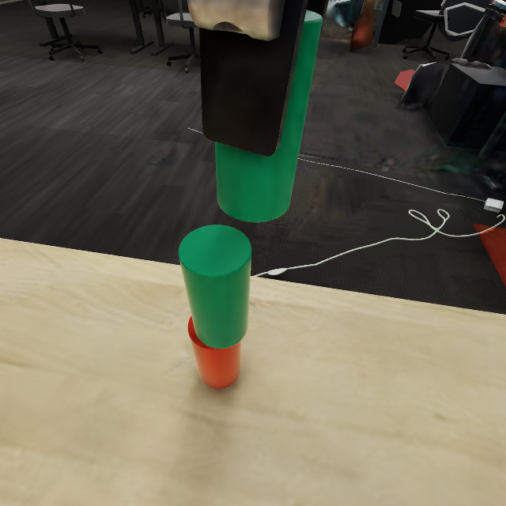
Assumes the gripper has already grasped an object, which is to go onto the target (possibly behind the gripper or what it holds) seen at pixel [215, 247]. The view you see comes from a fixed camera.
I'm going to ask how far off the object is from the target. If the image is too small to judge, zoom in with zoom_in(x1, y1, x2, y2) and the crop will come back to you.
zoom_in(200, 100, 410, 310)
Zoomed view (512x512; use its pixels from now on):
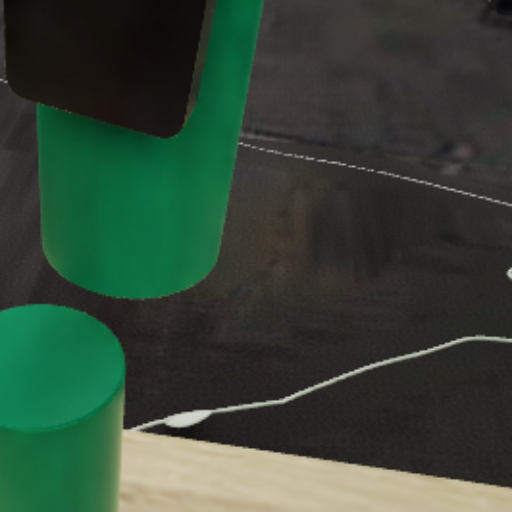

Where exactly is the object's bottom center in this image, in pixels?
(130, 243)

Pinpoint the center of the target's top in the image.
(37, 361)

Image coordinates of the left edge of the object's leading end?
(41, 242)

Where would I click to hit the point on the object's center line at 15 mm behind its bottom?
(136, 161)

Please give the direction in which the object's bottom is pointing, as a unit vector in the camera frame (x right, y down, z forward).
[-0.06, 0.69, 0.72]

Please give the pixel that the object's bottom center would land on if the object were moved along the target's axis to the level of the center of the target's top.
(128, 304)

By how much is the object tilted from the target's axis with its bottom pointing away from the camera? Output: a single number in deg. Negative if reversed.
-0.5

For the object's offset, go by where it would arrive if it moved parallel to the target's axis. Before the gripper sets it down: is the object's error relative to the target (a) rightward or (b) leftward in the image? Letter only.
a

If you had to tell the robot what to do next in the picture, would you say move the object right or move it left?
I'd say move it left.

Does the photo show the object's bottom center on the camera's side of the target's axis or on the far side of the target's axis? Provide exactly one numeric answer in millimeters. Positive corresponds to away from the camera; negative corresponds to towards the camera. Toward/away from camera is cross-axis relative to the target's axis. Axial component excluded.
13.9

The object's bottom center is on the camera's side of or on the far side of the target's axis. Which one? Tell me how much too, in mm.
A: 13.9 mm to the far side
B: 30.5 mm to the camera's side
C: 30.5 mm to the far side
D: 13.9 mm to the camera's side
A

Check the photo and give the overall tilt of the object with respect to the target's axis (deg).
1.5°
